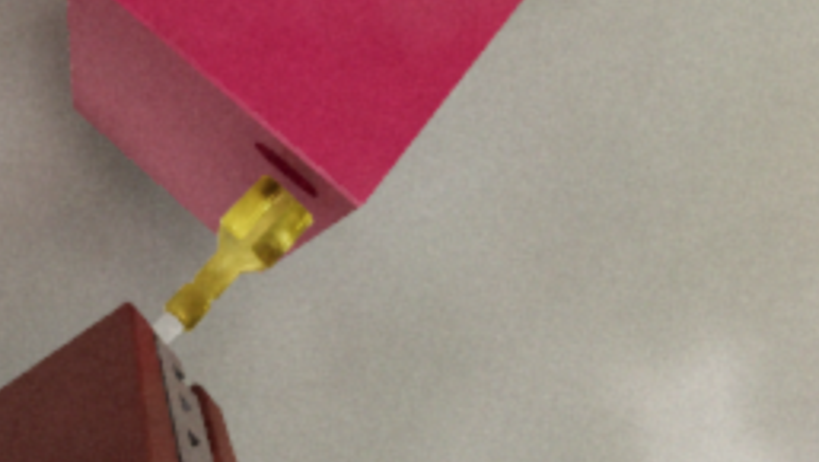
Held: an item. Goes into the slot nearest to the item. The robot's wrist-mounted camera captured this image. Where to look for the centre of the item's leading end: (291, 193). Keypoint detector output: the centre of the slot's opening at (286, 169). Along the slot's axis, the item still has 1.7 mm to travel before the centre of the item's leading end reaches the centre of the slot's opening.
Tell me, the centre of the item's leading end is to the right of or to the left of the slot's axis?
right

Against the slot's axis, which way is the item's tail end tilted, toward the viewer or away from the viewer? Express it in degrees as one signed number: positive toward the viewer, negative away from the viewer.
9

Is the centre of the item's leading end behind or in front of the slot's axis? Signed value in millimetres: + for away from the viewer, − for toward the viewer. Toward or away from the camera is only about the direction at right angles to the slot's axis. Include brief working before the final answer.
Leading end at (291, 193), slot at (286, 169)
Gap along the axis ≈ 1.7 mm
Pushed straight in, it lands at (300, 182)
Its miss has a component of 0.3 px away from the viewer
Scale that way ≈ 2.67 px/mm
Offset = 0.3 / 2.67 = 0.1 mm
Answer: 0.1

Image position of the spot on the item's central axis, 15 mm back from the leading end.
(202, 299)
